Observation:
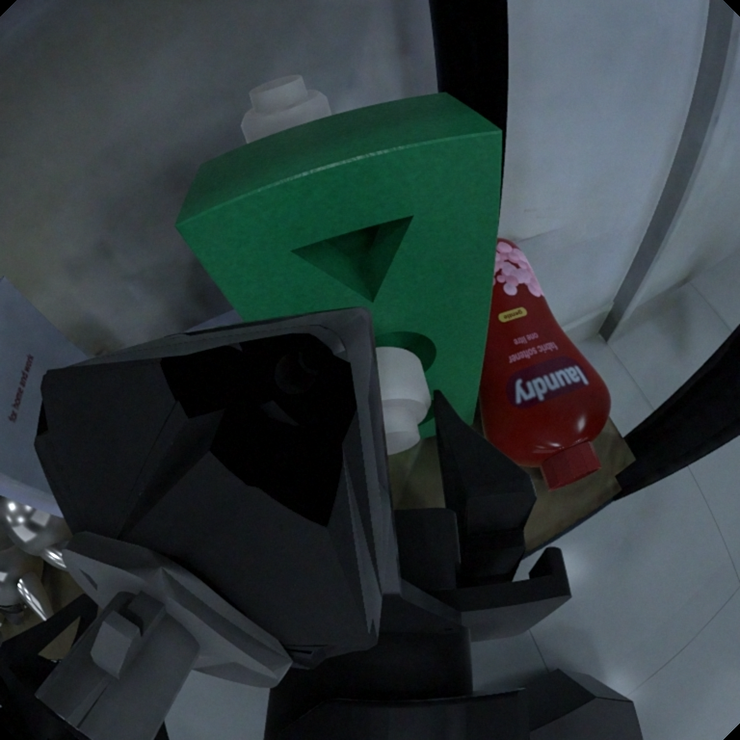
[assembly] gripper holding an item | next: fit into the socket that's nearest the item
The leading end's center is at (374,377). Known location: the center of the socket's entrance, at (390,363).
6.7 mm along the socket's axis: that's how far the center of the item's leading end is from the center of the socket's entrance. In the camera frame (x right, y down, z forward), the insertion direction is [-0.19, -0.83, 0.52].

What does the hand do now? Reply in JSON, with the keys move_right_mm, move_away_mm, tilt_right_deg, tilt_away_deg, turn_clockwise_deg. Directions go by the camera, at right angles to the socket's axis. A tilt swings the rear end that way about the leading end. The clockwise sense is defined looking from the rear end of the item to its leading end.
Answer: {"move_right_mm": 8.9, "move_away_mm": 2.2, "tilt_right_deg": 1, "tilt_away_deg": 0, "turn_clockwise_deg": 0}

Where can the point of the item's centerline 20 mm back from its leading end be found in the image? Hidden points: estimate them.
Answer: (383,416)

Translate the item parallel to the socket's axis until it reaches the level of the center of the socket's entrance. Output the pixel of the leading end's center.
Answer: (371,365)

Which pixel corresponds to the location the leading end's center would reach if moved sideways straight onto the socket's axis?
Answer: (393,375)

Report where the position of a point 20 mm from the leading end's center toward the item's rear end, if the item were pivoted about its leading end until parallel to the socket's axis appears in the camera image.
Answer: (383,416)
